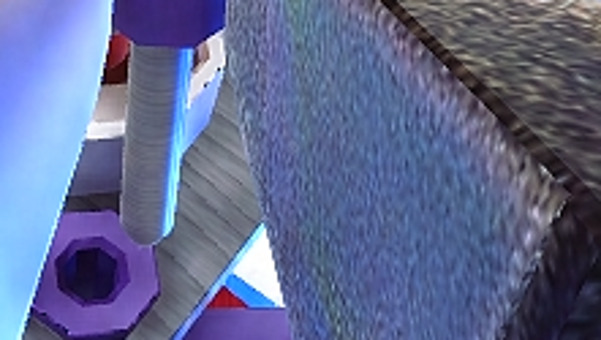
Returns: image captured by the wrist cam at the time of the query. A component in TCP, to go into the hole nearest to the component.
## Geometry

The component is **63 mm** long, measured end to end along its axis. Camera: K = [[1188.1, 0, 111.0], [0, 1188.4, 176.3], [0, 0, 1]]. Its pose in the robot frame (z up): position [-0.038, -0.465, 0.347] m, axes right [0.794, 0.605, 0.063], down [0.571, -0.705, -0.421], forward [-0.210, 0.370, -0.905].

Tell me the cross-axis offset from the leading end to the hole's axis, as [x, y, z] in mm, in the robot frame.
[-3.7, -6.1, 0.0]

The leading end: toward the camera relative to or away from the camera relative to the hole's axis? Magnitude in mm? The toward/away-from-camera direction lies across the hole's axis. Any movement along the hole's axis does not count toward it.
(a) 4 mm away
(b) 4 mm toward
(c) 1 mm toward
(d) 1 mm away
a

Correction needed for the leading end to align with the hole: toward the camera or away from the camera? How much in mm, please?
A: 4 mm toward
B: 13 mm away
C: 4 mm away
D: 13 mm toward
A

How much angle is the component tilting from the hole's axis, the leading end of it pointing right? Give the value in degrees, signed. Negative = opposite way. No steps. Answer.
4

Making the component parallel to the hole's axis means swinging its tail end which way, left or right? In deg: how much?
Right, 4 deg

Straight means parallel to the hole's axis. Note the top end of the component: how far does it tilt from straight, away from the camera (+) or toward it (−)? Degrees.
13°

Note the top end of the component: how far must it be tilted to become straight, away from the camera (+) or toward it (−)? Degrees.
-13°

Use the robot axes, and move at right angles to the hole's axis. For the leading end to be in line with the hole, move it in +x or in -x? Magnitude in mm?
-x, 4 mm

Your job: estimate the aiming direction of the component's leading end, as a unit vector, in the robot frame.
[0.17, -0.17, -0.97]

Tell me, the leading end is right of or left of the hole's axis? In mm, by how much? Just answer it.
Right, 6 mm

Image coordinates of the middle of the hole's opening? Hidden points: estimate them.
(92, 271)

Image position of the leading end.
(145, 235)

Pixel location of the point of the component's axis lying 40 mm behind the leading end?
(164, 15)

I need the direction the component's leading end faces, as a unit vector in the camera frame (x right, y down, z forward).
[-0.03, 0.62, 0.78]

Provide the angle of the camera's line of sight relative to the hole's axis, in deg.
21 deg

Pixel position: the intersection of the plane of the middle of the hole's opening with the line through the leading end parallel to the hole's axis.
(140, 254)
